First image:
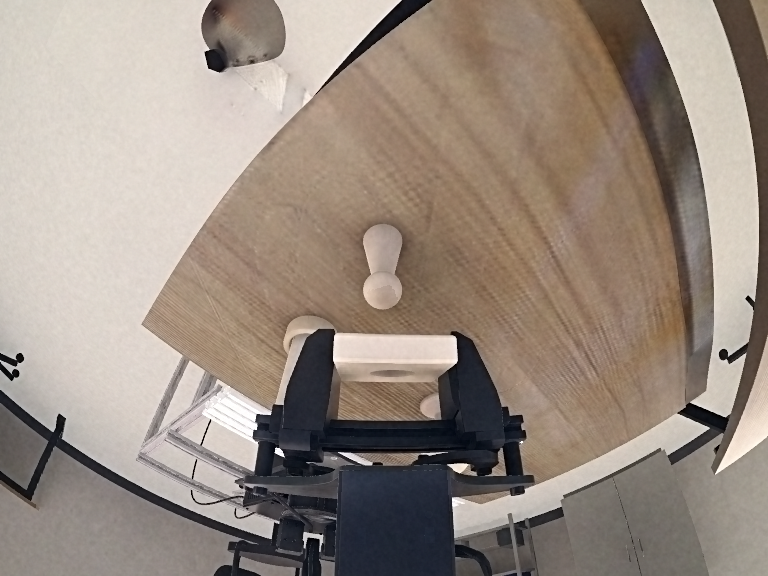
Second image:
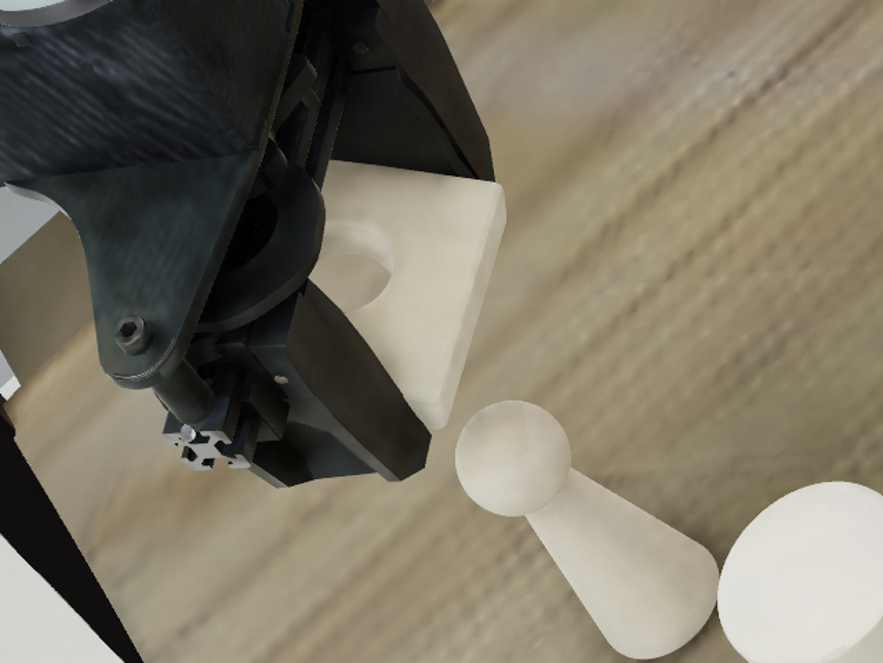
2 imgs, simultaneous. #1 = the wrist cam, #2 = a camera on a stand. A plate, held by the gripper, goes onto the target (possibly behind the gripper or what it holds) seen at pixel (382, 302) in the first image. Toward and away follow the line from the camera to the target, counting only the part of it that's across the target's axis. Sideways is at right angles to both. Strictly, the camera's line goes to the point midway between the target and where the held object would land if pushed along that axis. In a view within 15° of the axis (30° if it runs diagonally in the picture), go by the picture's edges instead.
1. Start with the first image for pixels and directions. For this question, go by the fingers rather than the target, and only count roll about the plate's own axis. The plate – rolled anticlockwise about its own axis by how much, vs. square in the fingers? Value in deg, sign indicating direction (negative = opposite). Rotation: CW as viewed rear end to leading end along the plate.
-3
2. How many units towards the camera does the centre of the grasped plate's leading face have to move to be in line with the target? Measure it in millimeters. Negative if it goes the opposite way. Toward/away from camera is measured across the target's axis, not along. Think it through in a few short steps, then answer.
The first image: leading end at (391, 349), target at (382, 302)
The second image: leading end at (343, 302), target at (482, 429)
Let g be the gap along the axis, d the offset away from the first image's camera, and s the offset to the right in the first image
s ≈ 3.8 mm
In the first image it looks 19.2 mm out along the axis: 0.63 g + 0.77 d - 0.01 s = 19.2
In the second image it looks 30.9 mm out along the axis: 0.74 g - 0.48 d + 0.47 s = 30.9
Solving: g = 36.3 mm, d = -4.7 mm
So: -4.7
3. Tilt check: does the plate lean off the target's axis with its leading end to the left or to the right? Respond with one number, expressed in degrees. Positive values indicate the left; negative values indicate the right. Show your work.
Leading end at (391, 349)
10 mm back along its center line: (391, 373)
If it were straight, that would be at (391, 367)
The difference has a component of 0.4 px to the left
At about 2.55 px/mm, that's 0.4 / 2.55 = 0.2 mm
Its rear end leans asin(0.2 / 10) = 1° that way, so its leading end points to the right
So: -1
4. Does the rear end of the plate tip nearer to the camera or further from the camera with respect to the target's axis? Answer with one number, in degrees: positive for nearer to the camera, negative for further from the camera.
-29
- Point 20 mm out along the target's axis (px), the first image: (382, 330)
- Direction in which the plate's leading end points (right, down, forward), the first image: [0.01, -0.91, 0.40]
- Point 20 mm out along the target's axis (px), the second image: (418, 368)
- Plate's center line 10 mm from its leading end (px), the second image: (337, 268)
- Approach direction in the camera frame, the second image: [0.55, 0.53, 0.65]
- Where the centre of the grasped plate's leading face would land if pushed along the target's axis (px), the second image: (463, 416)
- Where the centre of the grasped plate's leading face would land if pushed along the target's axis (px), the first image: (390, 294)
